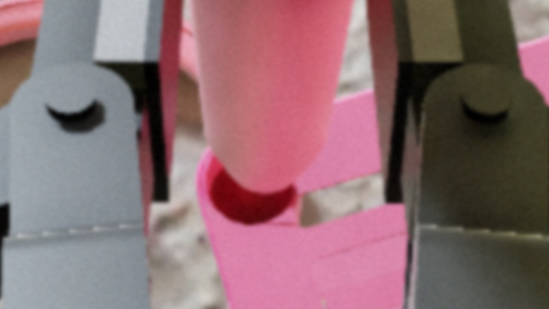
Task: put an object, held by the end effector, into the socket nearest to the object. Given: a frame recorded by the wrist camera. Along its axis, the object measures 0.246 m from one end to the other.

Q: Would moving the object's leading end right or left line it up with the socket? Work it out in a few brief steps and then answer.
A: Bottom at (265, 152), socket at (251, 180)
Gap along the axis ≈ 31.5 mm
Pushed straight in, it lands at (265, 181)
Its miss has a component of 14.8 px right
Scale that way ≈ 4.25 px/mm
Offset = 14.8 / 4.25 = 3.5 mm
Answer: left

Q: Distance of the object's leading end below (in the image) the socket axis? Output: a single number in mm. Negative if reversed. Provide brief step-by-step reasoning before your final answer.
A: Bottom at (265, 152), socket at (251, 180)
Gap along the axis ≈ 31.5 mm
Pushed straight in, it lands at (265, 181)
Its miss has a component of 0.7 px down in the image
Scale that way ≈ 4.17 px/mm
Offset = 0.7 / 4.17 = 0.2 mm
Answer: 0.2

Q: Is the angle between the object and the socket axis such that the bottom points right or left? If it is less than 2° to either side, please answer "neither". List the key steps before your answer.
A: Bottom at (265, 152)
50 mm back along its center line: (267, 81)
If it were straight, that would be at (264, 92)
The difference has a component of 3.6 px right
At about 5.59 px/mm, that's 3.6 / 5.59 = 0.6 mm
Its back end leans asin(0.6 / 50) = 1° that way, so its bottom points left
Answer: neither

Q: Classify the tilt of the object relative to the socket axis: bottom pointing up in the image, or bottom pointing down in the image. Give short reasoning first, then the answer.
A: Bottom at (265, 152)
50 mm back along its center line: (267, 81)
If it were straight, that would be at (264, 92)
The difference has a component of 10.2 px up in the image
At about 5.39 px/mm, that's 10.2 / 5.39 = 1.9 mm
Its back end leans asin(1.9 / 50) = 2° that way, so its bottom points down in the image
Answer: down
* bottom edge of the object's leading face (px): (265, 193)
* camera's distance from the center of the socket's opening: 33.2 cm
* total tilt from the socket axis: 2°
